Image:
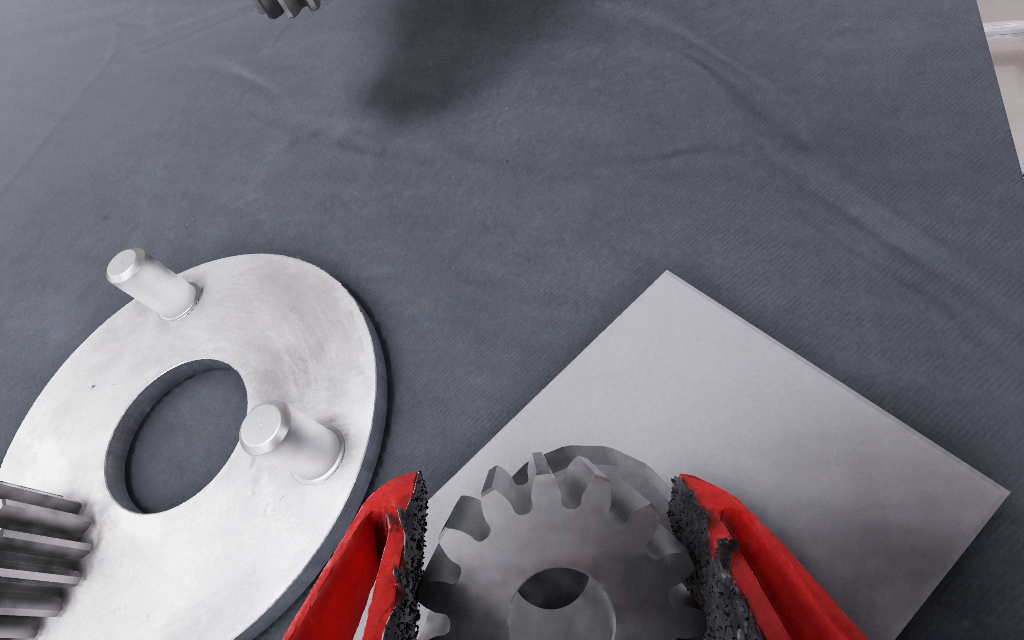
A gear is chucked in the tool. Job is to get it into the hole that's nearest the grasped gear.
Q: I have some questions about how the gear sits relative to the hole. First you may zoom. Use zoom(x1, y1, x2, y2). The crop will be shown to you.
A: zoom(380, 230, 790, 640)
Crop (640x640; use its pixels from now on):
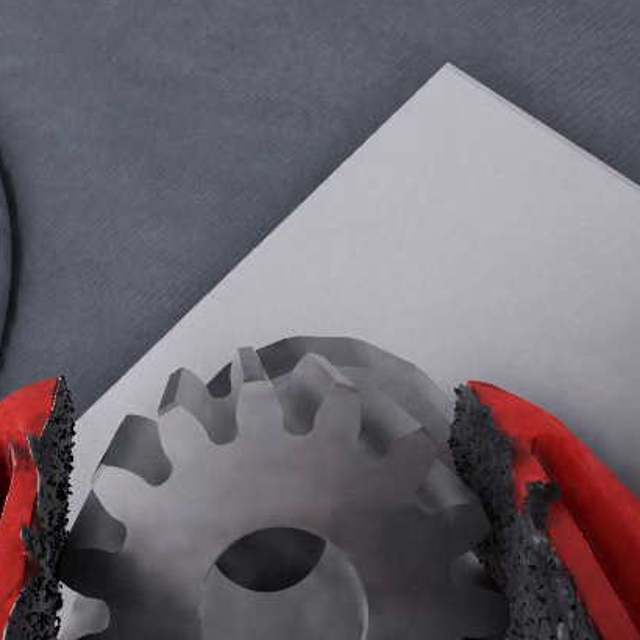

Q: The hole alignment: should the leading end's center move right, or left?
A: right

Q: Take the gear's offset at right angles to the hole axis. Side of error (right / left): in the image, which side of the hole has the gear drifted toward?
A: Left

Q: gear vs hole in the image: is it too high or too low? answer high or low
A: low

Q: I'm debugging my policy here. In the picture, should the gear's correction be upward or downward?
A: Upward

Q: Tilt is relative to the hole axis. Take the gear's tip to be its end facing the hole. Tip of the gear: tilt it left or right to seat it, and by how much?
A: Right by 13°

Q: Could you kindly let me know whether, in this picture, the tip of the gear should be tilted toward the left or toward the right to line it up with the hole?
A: The tip should be tilted toward the right.

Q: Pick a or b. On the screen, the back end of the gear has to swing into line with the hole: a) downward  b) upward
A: b

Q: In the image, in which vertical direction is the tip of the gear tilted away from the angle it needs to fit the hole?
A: Up

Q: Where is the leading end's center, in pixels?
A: (265, 525)

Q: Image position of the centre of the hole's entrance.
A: (316, 503)

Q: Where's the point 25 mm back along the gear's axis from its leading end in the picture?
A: (282, 610)

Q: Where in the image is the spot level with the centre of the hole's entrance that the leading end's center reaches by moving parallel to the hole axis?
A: (280, 534)
